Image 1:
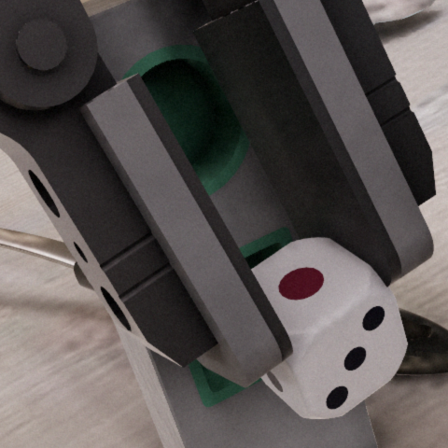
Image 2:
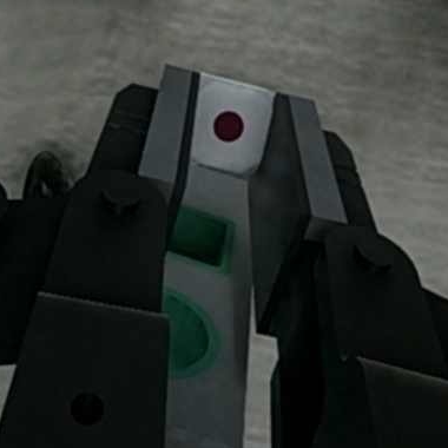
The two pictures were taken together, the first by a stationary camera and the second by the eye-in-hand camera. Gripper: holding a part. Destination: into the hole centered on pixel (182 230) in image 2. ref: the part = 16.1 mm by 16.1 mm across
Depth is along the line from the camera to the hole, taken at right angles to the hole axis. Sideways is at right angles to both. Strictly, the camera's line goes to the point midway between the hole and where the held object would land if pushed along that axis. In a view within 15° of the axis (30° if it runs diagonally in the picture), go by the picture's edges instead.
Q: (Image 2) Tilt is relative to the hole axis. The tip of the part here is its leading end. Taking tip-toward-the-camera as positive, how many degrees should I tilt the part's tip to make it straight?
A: -13.5 degrees

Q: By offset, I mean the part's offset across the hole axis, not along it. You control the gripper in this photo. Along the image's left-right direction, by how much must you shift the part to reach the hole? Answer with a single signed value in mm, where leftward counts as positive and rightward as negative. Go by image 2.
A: +2.0 mm

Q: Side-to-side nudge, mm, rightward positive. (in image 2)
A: -2.0 mm

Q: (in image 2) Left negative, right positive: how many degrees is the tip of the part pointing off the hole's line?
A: 3.3°

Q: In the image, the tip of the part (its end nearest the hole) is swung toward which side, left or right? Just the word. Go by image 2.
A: right

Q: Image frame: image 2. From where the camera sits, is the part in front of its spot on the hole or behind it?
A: in front
